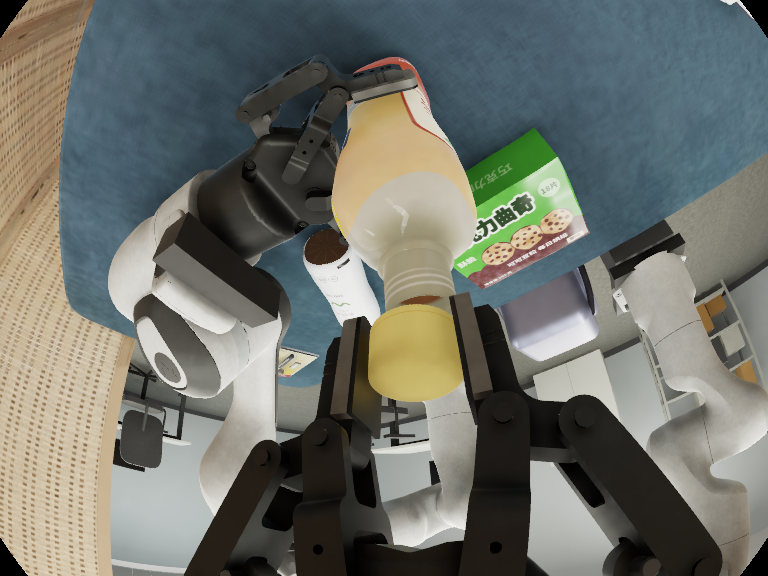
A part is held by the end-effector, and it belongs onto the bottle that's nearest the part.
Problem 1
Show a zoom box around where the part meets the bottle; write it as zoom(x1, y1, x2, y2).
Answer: zoom(310, 240, 500, 430)
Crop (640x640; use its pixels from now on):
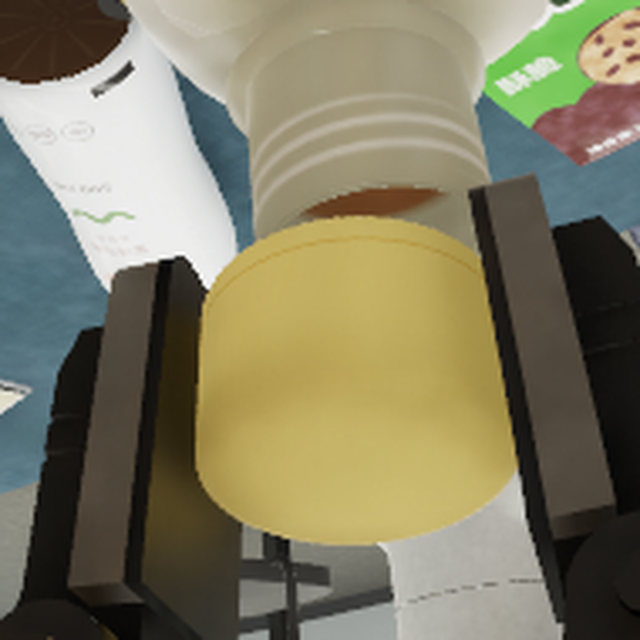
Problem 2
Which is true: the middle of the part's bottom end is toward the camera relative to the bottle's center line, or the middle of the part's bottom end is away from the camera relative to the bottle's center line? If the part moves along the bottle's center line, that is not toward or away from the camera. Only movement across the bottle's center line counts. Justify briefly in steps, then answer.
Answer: Leading end at (352, 320), bottle at (379, 247)
Gap along the axis ≈ 7.4 mm
Pushed straight on, it lands at (344, 257)
Its miss has a component of 5.3 px away from the camera
Scale that way ≈ 4.54 px/mm
Offset = 5.3 / 4.54 = 1.2 mm
Answer: away
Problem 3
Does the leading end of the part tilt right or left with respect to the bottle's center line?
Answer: right
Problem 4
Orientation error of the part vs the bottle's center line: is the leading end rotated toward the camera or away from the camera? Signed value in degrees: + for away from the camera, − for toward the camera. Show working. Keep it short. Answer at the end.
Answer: If it were straight, the part would be seen about 65° from end-on
It's seen about 51° from end-on
Its rear end leans 65 - 51 = 14° toward the camera, so its leading end points away from the camera
Answer: 14
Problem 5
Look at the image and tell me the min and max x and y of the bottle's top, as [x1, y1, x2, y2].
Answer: [256, 179, 499, 302]
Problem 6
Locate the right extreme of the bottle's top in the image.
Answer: (501, 230)
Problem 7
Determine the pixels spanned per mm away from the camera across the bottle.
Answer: 4.6
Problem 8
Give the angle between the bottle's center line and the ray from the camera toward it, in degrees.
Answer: 61 degrees
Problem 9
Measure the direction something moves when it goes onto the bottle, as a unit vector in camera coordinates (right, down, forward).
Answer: [-0.06, -0.83, 0.56]
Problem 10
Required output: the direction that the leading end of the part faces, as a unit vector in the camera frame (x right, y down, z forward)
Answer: [0.02, -0.67, 0.74]
